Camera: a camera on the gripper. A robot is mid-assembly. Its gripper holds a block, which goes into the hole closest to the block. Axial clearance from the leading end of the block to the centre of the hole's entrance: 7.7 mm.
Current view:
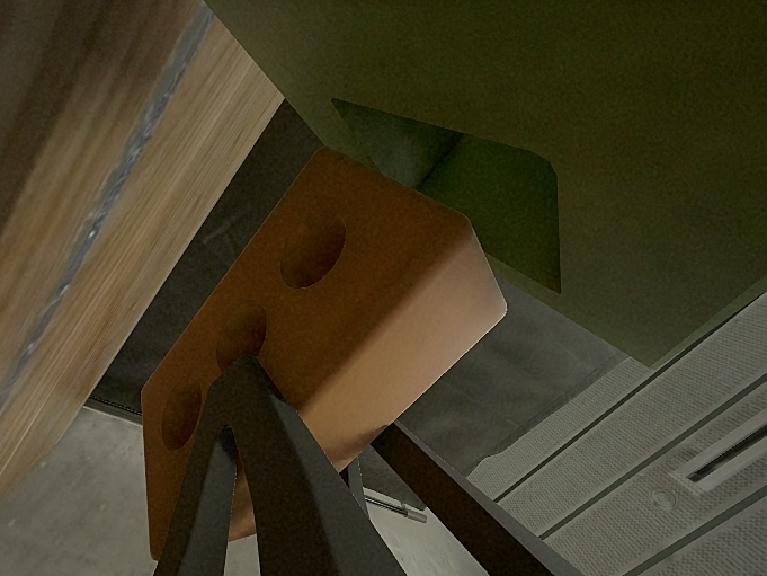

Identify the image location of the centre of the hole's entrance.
(441, 194)

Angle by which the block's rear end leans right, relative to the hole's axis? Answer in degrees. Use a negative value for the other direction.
-1

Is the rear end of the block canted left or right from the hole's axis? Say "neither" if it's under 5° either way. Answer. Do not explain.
neither

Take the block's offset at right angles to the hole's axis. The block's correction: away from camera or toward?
Toward the camera.

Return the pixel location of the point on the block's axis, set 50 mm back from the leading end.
(298, 355)

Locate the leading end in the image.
(415, 220)

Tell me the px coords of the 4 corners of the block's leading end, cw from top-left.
(323, 139), (475, 213), (512, 305), (391, 223)

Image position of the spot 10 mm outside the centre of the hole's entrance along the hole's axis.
(413, 227)

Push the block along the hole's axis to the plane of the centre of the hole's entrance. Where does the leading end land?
(436, 196)

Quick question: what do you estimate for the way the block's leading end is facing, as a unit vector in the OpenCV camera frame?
[0.65, -0.73, -0.22]
